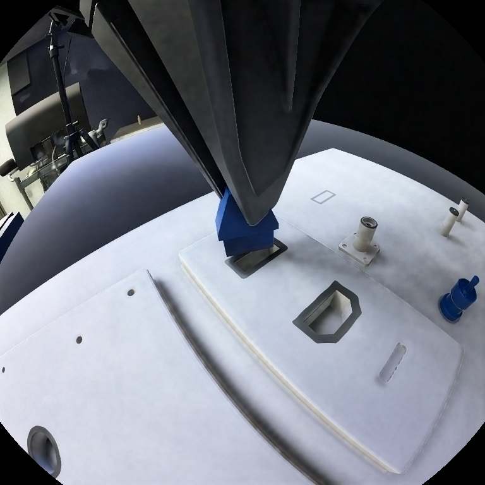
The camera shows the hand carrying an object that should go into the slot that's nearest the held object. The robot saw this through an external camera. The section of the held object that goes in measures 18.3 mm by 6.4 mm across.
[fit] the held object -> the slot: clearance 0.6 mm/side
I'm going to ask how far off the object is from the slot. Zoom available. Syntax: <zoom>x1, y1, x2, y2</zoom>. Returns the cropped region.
<zoom>190, 200, 310, 320</zoom>
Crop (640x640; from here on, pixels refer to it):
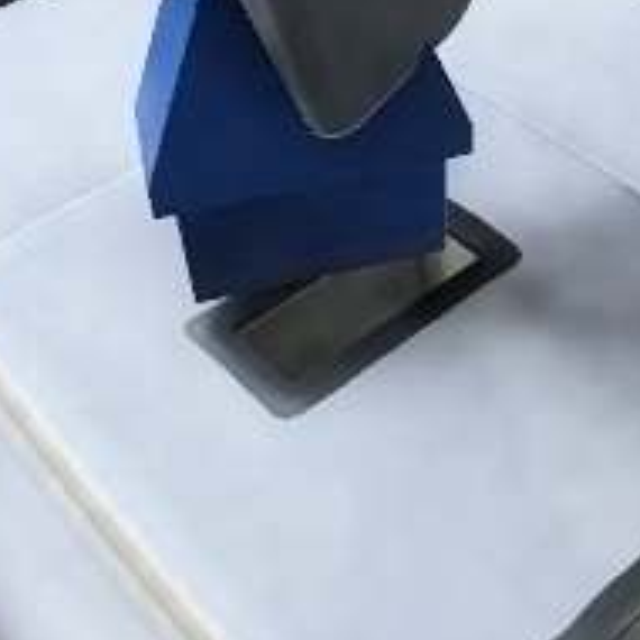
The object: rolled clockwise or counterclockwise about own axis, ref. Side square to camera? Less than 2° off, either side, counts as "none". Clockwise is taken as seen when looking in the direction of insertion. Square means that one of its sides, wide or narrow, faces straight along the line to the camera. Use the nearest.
Counterclockwise
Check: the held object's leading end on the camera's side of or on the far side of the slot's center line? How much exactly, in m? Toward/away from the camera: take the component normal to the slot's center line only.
0.000 m
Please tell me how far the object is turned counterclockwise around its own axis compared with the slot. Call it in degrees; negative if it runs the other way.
-26
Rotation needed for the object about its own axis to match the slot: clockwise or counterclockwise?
Counterclockwise
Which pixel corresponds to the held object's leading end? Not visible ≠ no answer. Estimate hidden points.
[312, 246]
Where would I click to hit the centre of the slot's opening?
[360, 289]
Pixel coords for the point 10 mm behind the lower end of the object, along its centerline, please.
[300, 138]
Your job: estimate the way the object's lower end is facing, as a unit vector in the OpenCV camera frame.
[0.10, 0.73, 0.67]
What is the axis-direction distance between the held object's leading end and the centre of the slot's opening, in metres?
0.005 m
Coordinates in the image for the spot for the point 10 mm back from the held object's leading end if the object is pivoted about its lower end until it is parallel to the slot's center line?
[303, 137]
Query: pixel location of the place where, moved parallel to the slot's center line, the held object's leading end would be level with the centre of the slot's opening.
[316, 291]
